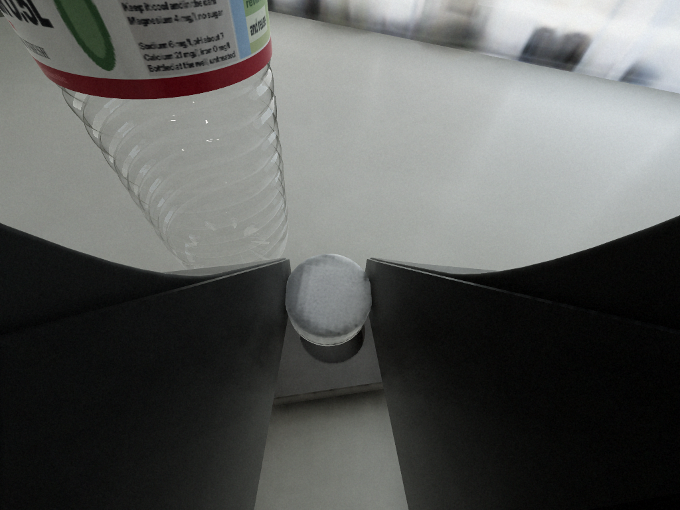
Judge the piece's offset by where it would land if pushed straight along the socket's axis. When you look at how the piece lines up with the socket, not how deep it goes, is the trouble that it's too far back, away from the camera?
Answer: No
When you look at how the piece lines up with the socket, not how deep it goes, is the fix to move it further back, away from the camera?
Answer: Yes
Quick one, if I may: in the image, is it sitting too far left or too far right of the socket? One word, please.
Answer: left
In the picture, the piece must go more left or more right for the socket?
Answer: More right
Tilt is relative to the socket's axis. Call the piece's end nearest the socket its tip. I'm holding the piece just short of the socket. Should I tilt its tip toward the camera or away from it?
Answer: Toward the camera.
